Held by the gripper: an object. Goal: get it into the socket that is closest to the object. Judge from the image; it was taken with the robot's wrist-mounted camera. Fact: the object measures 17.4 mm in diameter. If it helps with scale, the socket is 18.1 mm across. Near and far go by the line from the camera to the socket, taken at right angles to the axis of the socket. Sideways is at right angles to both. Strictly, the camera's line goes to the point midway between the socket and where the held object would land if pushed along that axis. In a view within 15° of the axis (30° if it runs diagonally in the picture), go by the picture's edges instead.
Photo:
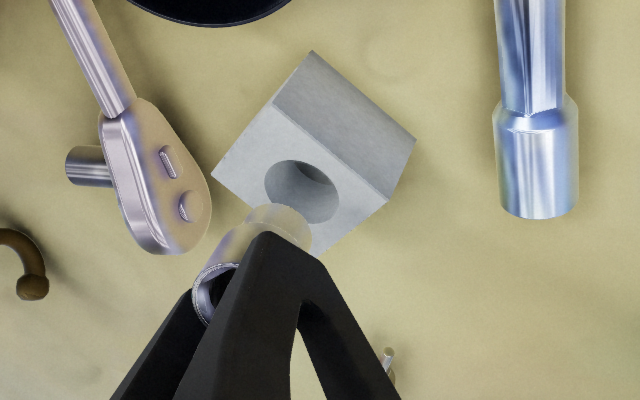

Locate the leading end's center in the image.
(277, 234)

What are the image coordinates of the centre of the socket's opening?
(301, 192)

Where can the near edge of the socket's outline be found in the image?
(316, 167)

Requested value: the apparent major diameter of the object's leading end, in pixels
71

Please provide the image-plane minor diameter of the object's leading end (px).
59

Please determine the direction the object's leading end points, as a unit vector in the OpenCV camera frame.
[0.22, -0.46, 0.86]

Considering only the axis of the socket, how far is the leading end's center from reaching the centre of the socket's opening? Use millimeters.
19.1 mm

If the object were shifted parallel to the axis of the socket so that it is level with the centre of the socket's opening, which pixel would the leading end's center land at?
(311, 177)

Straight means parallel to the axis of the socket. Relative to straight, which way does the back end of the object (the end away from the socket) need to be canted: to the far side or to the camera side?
Far side

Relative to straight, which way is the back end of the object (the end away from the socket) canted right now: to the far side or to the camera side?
Camera side

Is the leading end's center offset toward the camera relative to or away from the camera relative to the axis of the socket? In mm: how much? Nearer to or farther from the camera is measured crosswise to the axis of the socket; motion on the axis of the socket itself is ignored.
5.8 mm toward

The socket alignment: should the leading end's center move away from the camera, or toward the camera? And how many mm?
5.8 mm away

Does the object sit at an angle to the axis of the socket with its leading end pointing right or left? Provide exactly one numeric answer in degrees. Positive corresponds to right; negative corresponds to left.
-2

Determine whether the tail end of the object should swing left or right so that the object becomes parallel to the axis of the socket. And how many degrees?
2° left

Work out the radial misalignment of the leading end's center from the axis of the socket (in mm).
5.8
